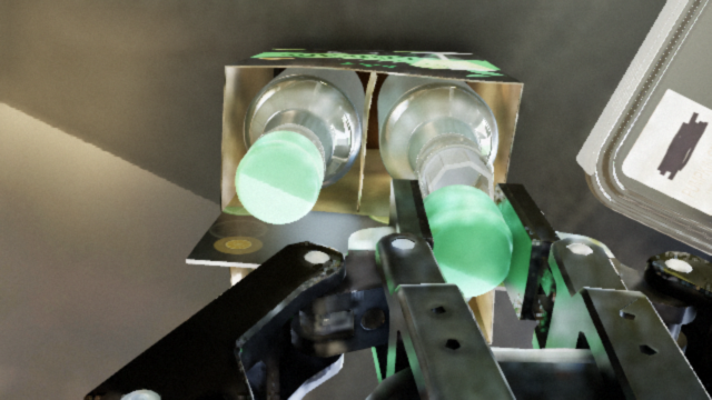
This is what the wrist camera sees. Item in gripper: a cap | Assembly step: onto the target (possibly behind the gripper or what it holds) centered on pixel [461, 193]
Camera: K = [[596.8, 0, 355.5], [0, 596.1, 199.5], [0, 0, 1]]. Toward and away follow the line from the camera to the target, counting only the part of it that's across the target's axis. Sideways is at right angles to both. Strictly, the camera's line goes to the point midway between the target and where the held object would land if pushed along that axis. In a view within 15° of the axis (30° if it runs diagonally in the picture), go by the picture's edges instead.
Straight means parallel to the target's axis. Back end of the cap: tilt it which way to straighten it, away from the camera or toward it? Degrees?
Toward the camera, 6°
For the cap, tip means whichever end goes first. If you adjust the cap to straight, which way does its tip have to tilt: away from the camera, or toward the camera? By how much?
Away from the camera, 6 degrees
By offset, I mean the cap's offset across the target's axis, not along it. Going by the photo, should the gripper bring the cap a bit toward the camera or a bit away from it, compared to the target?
A bit toward the camera, 4 mm.
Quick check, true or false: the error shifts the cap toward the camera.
False
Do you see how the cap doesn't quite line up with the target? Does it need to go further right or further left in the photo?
It needs to go further right.
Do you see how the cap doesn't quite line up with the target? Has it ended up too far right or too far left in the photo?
It's ended up too far left.
